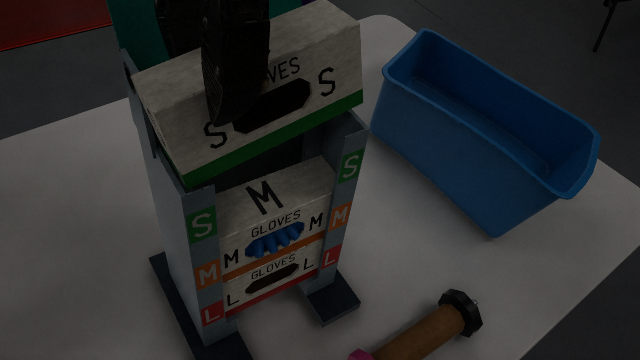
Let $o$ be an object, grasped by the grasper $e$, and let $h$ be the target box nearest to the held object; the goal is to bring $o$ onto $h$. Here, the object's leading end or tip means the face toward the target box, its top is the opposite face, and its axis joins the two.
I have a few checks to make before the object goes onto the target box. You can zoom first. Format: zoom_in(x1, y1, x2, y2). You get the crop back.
zoom_in(80, 50, 360, 330)
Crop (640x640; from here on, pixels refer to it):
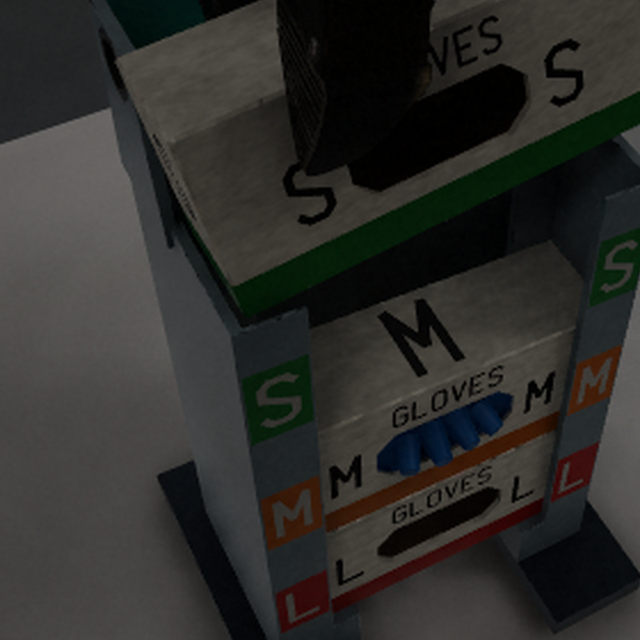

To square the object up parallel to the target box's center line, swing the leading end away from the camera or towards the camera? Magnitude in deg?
Away, 1°

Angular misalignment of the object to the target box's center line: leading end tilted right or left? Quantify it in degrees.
Right, 11°

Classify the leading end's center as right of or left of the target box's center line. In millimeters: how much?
Right, 0.2 mm

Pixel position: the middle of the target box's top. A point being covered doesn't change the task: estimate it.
[420, 336]

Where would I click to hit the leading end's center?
[426, 177]

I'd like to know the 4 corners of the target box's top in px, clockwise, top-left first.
[210, 363], [551, 236], [614, 312], [261, 458]

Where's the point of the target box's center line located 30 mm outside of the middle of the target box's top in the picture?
[422, 280]

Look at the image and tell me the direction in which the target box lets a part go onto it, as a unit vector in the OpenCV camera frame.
[-0.10, 0.66, 0.74]

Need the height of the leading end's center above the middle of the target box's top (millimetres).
77.2 mm

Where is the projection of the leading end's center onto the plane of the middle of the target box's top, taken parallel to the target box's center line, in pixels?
[421, 335]
